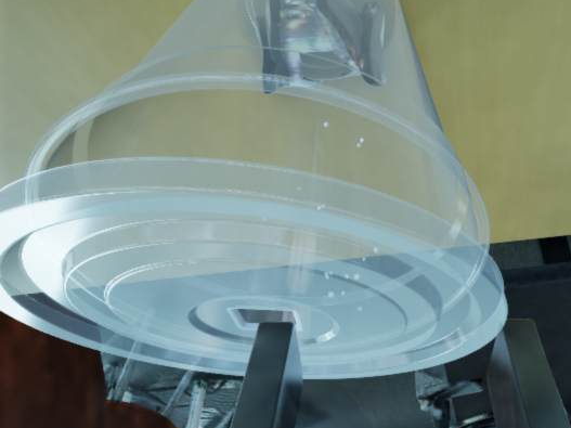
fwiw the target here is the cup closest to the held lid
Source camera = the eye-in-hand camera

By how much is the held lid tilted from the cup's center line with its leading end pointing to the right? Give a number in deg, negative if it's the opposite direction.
0.4

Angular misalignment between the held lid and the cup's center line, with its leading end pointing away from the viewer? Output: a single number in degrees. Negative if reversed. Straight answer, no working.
-9.5

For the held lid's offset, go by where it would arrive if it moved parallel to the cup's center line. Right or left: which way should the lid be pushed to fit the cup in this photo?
It should be pushed to the right.

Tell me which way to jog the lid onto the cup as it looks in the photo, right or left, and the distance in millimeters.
Right, 0.6 millimeters
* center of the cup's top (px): [278, 263]
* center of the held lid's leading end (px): [269, 302]
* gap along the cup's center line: 10.0 mm
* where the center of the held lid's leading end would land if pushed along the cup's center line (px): [275, 264]
